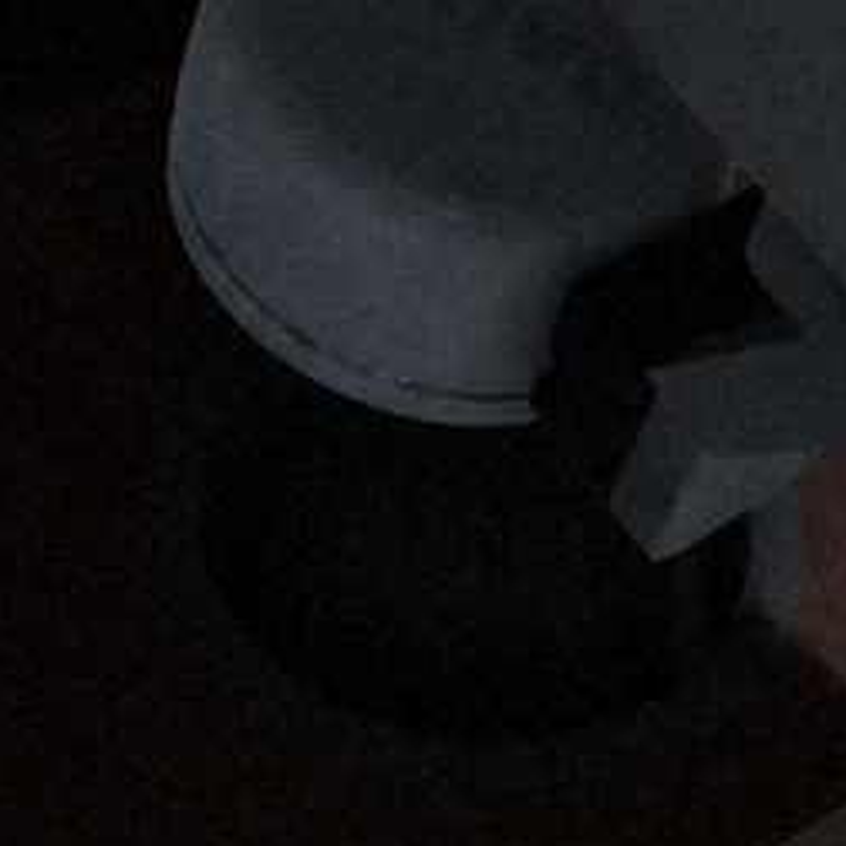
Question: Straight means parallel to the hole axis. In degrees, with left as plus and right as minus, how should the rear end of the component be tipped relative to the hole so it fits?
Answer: +11°
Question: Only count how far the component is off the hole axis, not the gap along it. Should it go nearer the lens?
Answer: Yes
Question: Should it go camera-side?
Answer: Yes.
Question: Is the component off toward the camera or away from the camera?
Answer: away from the camera
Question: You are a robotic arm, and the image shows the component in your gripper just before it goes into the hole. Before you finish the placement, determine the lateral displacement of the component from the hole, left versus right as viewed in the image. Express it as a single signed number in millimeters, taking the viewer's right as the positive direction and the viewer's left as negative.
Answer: -5.6 mm
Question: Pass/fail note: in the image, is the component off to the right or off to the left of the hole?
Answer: Off to the left
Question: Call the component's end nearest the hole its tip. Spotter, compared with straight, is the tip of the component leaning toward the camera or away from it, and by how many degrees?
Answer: Away from the camera, 5°
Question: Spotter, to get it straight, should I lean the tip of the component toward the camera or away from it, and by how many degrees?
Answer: Toward the camera, 5°
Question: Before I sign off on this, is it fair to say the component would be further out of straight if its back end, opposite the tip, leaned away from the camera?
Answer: No
